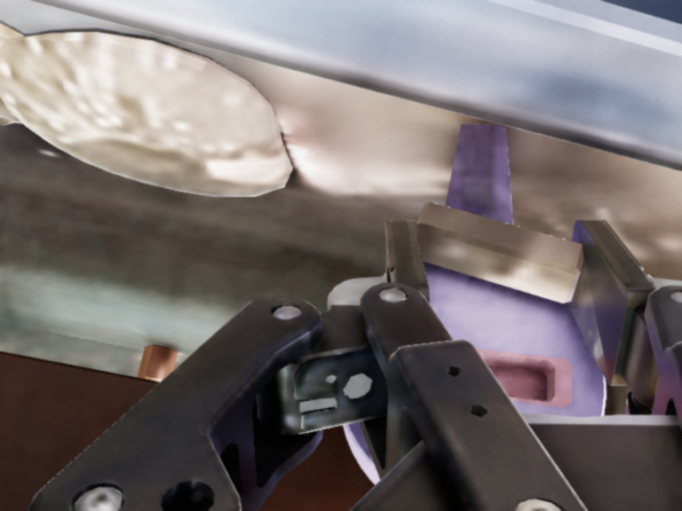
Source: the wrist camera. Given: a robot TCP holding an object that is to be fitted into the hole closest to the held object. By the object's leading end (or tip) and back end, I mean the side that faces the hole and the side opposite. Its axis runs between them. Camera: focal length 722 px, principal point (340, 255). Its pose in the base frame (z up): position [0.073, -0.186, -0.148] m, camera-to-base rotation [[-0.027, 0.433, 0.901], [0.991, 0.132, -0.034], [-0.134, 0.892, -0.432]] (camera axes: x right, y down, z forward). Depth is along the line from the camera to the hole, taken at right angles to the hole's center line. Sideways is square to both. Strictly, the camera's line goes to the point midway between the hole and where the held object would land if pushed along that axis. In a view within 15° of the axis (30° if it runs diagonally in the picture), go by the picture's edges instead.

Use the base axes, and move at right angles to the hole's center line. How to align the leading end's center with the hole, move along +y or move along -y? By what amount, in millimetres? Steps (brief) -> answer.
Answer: Move right ≈ 2.2 mm, along [-0.08, 0.97, 0.25]
Move farther from the camera ≈ -25.4 mm, along [-0.02, 0.25, -0.97]
y: 2.2 × 0.97 + -25.4 × 0.25 = -4.2 mm
Final answer: -y, 4.2 mm
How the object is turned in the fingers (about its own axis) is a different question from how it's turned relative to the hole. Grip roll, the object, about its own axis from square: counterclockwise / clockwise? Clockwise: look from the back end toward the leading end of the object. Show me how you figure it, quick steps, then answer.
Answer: Across its leading end, its midline runs from (419, 247) to (572, 292)
Square in the fingers, that would run from (415, 269) to (573, 269)
So it's rolled about 21° clockwise
Final answer: clockwise
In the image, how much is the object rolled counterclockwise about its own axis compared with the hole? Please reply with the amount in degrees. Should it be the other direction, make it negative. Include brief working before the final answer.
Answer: Across its leading end, its midline runs from (419, 247) to (572, 292)
Matched to the hole, that would run from (415, 262) to (574, 276)
So it's rolled about 14° clockwise
Final answer: -14
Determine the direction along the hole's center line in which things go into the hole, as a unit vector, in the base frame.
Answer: [1.00, 0.08, 0.00]
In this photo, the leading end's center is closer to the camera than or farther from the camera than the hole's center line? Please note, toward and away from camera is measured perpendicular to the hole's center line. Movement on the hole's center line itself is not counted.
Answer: farther
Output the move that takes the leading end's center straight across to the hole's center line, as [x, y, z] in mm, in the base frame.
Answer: [0.3, -4.2, 25.2]
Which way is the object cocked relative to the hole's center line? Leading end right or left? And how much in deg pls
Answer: right, 3 degrees
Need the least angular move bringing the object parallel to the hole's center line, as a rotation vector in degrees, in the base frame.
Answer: [-1, 9, -1]
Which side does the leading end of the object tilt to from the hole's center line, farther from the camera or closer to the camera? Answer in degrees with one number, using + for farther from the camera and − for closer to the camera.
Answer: -9
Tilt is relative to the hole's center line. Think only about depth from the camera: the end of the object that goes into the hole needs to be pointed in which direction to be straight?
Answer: Away from the camera
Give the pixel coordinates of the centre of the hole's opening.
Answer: (468, 371)
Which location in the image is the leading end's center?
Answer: (493, 269)
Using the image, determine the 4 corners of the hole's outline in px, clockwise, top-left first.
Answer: (387, 342), (554, 361), (554, 402), (382, 382)
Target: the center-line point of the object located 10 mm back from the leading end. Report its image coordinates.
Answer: (499, 245)
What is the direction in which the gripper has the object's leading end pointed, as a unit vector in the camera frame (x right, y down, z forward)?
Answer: [0.04, 0.58, 0.81]
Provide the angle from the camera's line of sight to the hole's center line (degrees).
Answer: 18 degrees
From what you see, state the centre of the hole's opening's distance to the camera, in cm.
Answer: 17.3 cm
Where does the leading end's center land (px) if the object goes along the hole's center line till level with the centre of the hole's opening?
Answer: (491, 275)
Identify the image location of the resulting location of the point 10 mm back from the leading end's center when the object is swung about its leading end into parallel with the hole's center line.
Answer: (500, 251)
